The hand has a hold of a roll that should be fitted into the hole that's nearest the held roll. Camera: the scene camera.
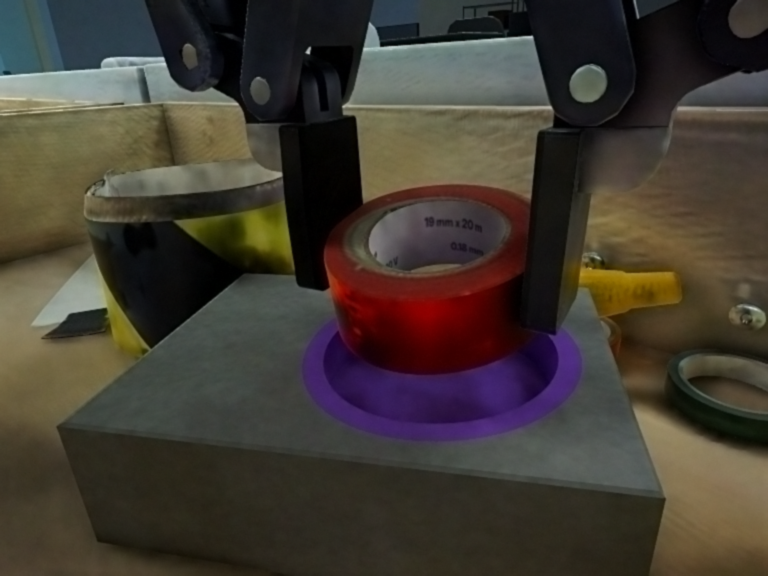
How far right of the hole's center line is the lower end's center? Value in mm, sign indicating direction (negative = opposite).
1
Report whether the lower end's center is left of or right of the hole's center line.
Right
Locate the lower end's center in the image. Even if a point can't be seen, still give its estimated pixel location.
[440, 300]
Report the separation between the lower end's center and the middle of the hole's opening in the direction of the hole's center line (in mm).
11 mm
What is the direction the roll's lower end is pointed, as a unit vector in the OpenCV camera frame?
[0.14, 0.83, 0.54]
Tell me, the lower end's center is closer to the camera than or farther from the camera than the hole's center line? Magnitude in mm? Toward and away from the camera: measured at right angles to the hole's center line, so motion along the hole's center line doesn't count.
Farther, 4 mm
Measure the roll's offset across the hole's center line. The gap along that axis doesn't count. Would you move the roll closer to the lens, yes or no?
Yes
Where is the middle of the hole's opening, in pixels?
[435, 348]
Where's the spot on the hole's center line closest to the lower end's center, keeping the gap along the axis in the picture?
[435, 307]
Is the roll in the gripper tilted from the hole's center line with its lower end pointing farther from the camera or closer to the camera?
Farther
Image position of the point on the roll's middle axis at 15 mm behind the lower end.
[434, 244]
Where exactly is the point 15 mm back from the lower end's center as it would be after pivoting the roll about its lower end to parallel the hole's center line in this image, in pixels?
[440, 239]
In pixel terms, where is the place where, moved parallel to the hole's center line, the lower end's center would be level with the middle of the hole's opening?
[440, 340]
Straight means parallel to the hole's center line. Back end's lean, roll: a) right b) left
b
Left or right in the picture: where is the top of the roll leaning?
Left
